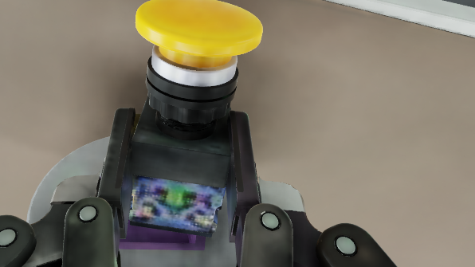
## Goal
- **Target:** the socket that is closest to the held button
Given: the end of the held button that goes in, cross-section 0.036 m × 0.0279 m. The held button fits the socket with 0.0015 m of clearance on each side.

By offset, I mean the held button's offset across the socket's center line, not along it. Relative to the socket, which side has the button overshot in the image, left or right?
Right
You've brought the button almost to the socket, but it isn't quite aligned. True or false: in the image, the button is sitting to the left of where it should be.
False
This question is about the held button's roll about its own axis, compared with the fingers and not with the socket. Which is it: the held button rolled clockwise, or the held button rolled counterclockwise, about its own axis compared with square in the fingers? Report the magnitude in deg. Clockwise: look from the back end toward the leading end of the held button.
4 degrees clockwise
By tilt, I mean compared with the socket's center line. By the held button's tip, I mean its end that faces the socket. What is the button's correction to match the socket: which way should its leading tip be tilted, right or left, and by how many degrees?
Left, 2 degrees
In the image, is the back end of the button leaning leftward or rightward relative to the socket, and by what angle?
Leftward, 2°
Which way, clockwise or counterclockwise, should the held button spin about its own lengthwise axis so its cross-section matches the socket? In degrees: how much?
10 degrees counterclockwise
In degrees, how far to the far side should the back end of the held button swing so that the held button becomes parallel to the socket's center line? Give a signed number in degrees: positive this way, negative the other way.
-5
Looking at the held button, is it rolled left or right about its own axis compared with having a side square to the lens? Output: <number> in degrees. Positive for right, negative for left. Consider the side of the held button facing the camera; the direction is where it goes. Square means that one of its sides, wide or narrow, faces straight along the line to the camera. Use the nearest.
-1
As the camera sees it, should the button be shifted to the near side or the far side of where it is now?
the far side
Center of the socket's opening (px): (149, 208)
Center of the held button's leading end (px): (174, 203)
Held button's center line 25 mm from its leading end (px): (181, 153)
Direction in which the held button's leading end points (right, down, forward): [-0.11, 0.86, 0.50]
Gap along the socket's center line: 6.9 mm
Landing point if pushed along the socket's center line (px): (172, 214)
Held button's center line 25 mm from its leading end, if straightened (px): (183, 157)
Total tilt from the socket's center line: 6 degrees
